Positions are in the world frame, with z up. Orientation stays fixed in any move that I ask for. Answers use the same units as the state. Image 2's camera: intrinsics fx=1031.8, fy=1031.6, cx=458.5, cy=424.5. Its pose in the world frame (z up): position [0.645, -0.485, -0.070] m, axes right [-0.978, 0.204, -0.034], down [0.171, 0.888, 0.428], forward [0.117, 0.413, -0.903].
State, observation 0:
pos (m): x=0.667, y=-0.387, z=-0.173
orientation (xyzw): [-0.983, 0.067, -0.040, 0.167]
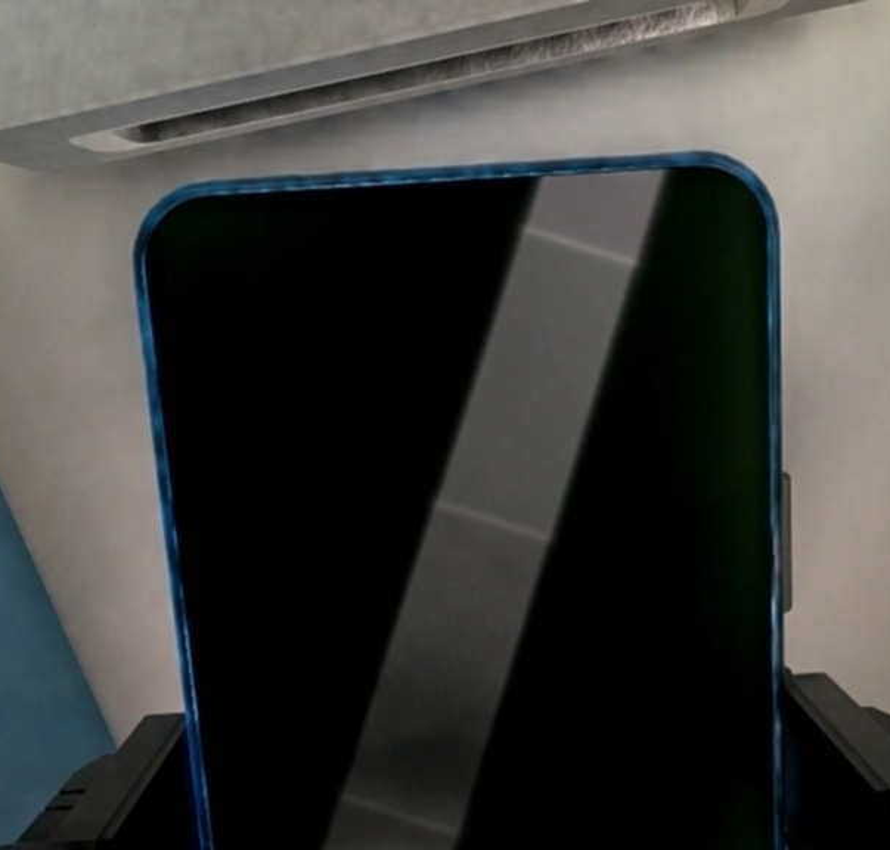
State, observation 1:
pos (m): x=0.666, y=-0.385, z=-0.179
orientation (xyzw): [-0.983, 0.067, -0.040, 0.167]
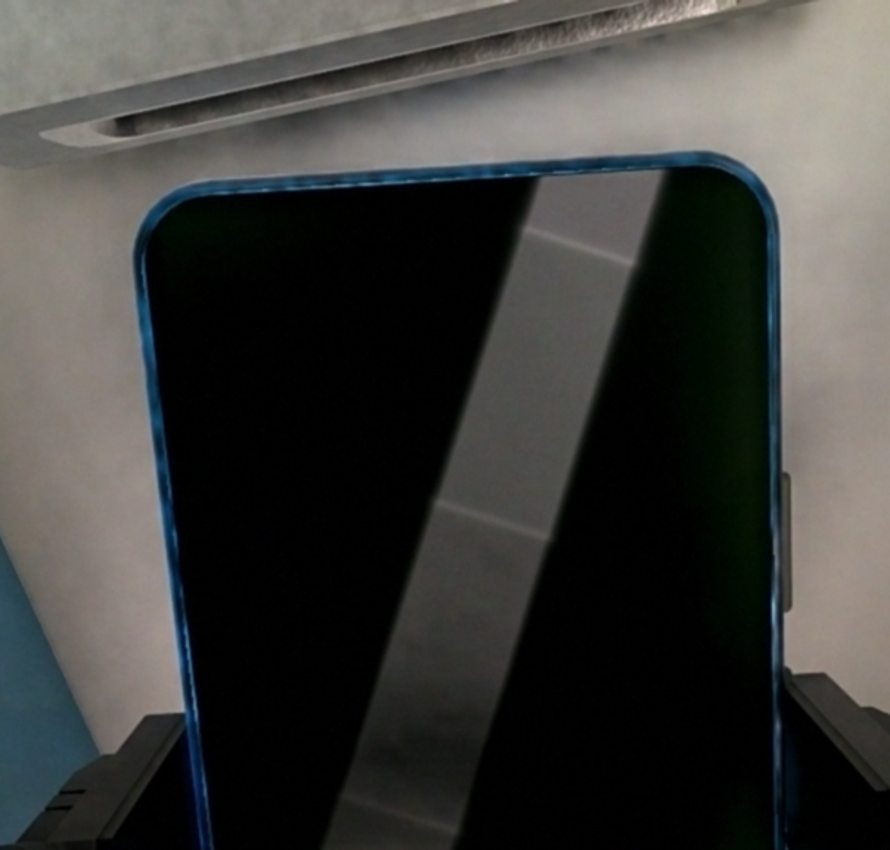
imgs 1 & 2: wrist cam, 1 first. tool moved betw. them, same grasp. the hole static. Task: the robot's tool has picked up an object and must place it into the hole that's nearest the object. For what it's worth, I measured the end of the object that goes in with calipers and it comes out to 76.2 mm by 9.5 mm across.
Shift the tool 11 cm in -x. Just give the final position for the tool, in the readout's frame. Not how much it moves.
x=0.556, y=-0.385, z=-0.179
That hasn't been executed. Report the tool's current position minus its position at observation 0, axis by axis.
x=-0.001, y=0.002, z=-0.006
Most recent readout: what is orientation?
[-0.983, 0.067, -0.040, 0.167]
